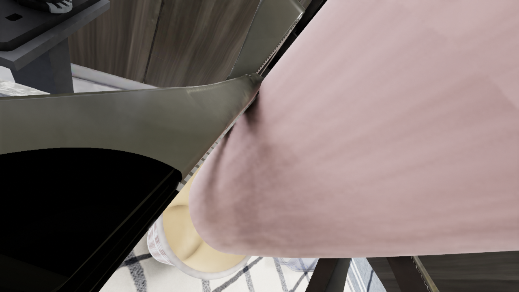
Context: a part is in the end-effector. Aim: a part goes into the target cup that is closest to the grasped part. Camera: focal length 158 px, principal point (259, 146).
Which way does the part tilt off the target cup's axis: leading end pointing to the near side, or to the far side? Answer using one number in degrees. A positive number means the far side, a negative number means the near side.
0
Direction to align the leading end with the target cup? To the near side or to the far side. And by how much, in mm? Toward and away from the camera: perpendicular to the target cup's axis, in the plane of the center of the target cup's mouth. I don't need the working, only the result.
near side, 5 mm
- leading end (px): (233, 200)
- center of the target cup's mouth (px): (221, 207)
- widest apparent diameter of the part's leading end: 93 px
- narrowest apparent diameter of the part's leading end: 78 px
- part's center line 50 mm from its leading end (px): (289, 169)
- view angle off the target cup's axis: 31°
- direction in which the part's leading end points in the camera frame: [-0.63, 0.50, 0.59]
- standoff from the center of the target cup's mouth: 8 mm
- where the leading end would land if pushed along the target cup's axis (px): (227, 204)
